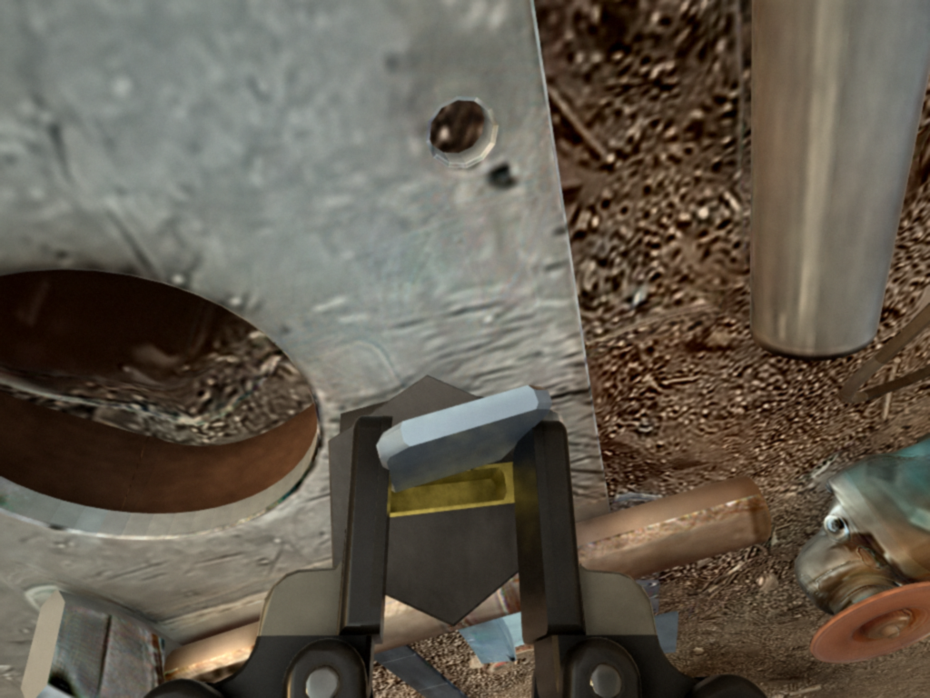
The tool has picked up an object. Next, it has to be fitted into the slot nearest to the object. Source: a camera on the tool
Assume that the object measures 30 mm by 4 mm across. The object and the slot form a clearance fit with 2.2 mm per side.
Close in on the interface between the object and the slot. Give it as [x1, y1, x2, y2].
[300, 330, 600, 630]
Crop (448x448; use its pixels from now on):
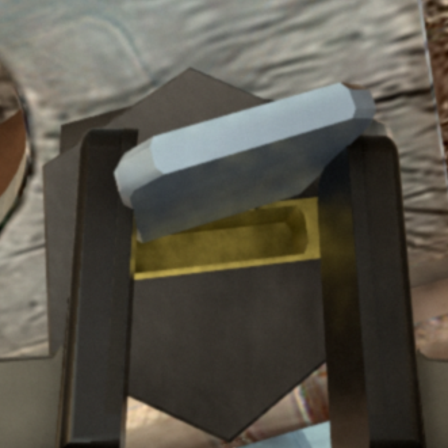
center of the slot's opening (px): [208, 239]
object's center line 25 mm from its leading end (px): [229, 184]
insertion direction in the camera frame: [-0.09, 0.39, 0.92]
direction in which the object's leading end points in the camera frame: [-0.09, 0.32, 0.94]
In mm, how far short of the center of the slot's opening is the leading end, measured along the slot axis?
Unclear from nearly end-on: about 0 to 11 mm. A look from the side would help.
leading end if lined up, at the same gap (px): [208, 238]
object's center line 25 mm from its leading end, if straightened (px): [229, 173]
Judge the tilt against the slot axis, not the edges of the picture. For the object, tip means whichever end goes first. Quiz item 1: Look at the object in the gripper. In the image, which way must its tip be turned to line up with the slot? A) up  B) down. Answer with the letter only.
B
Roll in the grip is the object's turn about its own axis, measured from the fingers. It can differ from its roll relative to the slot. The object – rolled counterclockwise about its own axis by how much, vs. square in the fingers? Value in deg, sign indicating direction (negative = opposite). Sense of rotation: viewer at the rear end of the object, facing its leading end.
18
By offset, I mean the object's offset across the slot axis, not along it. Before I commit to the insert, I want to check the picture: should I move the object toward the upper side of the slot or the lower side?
Move it toward the lower side in the picture.
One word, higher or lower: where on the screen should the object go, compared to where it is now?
lower
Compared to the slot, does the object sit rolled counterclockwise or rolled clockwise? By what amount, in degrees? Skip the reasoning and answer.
11° counterclockwise
